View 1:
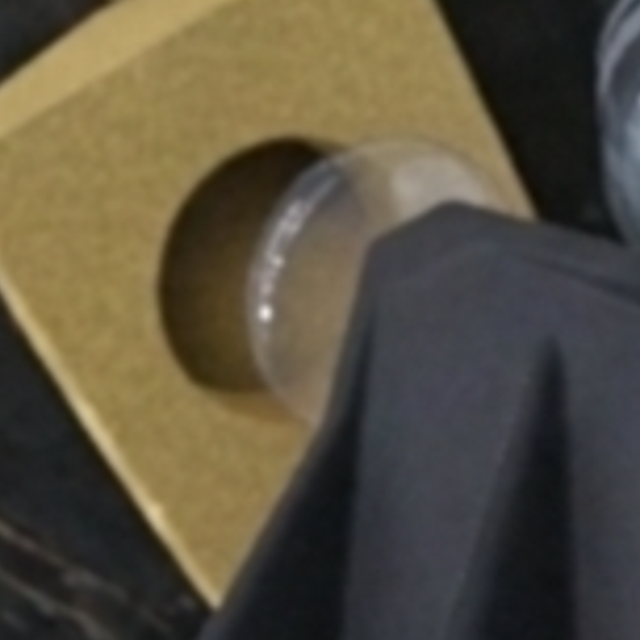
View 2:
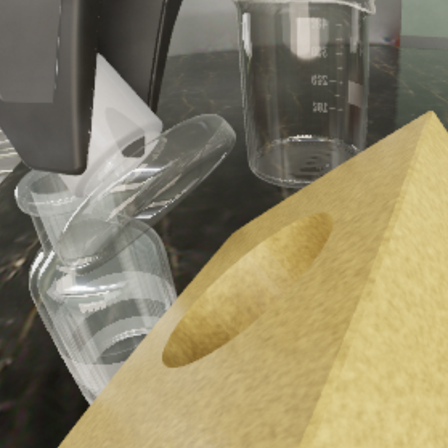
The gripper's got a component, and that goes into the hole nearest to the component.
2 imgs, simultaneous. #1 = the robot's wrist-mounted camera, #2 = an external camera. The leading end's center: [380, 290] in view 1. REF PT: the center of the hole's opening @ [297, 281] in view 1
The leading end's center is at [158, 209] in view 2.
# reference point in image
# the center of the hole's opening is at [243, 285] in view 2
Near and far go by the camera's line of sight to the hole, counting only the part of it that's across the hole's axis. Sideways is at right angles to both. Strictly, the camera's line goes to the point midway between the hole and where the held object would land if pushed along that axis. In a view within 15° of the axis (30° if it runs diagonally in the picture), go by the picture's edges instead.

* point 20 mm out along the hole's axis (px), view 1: [360, 307]
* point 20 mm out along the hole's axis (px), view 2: [169, 199]
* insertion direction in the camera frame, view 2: [0.61, 0.75, 0.26]
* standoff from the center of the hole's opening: 19.9 mm
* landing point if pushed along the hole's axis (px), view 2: [230, 292]
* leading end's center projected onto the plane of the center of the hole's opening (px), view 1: [315, 266]
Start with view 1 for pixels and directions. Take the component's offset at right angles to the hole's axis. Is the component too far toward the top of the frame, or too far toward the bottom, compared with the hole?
Too far toward the top
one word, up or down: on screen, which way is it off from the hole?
up
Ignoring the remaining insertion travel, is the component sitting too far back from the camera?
Yes.
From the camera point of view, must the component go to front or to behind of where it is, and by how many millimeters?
To front, 1.8 mm
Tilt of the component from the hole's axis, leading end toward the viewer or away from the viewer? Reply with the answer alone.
toward
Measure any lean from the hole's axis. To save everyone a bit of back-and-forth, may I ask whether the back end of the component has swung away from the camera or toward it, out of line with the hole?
Away
